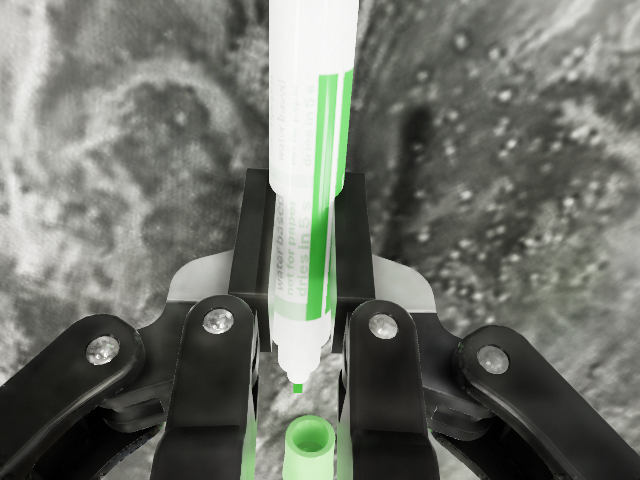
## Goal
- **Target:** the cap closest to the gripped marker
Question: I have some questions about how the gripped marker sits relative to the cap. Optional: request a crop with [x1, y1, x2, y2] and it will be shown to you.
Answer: [170, 280, 370, 480]
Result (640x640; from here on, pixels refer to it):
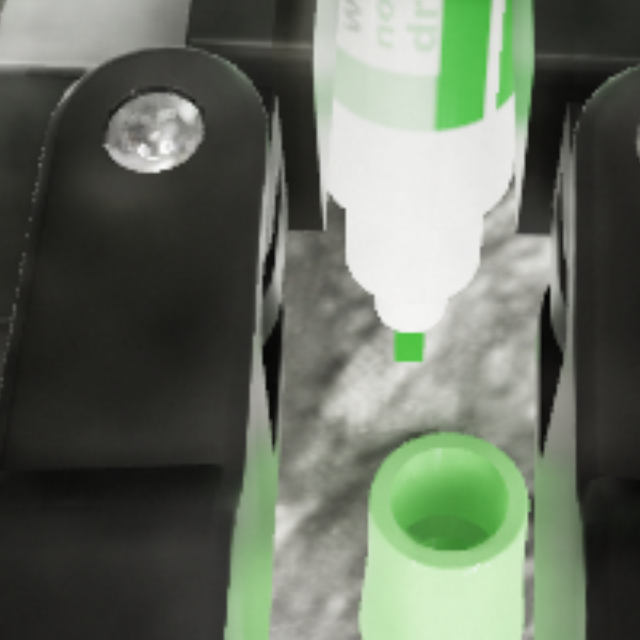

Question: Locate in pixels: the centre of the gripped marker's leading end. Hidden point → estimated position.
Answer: [409, 350]

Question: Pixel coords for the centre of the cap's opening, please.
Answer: [449, 498]

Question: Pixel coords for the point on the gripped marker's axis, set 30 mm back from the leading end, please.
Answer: [418, 111]

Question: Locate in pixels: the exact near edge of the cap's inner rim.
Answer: [447, 551]

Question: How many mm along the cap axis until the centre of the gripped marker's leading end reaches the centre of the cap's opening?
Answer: 28.7 mm

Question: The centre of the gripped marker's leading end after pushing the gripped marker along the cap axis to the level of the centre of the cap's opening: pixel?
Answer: [401, 536]

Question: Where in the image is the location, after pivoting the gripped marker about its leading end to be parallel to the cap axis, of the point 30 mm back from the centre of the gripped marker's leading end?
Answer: [418, 111]

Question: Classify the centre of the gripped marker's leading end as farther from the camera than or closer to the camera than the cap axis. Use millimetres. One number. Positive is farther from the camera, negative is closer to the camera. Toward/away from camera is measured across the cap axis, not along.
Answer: -4.9

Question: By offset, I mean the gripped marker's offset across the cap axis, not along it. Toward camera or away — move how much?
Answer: 4.9 mm away from the camera.

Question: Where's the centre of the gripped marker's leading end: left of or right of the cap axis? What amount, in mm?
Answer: Left, 4.9 mm

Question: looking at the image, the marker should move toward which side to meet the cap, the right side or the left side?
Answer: the right side

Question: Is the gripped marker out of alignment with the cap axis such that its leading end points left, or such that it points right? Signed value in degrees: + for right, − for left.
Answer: 0
